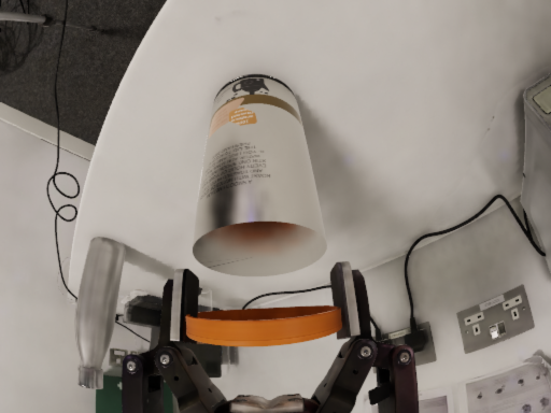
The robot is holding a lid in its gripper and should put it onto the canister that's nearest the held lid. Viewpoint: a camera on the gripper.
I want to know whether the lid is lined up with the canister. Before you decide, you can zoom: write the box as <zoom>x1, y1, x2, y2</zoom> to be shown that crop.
<zoom>170, 100, 440, 370</zoom>
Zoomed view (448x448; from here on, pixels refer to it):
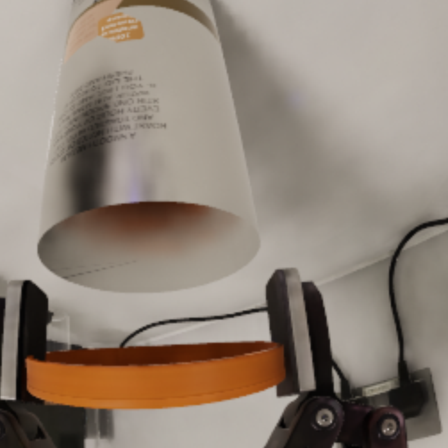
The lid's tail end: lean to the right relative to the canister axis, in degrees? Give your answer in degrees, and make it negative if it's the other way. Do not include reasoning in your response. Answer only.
0
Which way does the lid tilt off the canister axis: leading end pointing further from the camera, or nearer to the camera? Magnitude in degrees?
Nearer, 15°
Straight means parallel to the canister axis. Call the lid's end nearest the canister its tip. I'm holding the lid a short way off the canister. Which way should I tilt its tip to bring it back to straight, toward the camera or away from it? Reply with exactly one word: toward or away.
away
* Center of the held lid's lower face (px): (154,352)
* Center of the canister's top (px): (149,258)
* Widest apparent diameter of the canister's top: 224 px
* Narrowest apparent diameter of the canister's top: 92 px
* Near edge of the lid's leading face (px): (155,365)
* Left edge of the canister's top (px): (40,260)
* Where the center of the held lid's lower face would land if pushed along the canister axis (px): (149,258)
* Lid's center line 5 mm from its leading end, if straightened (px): (155,368)
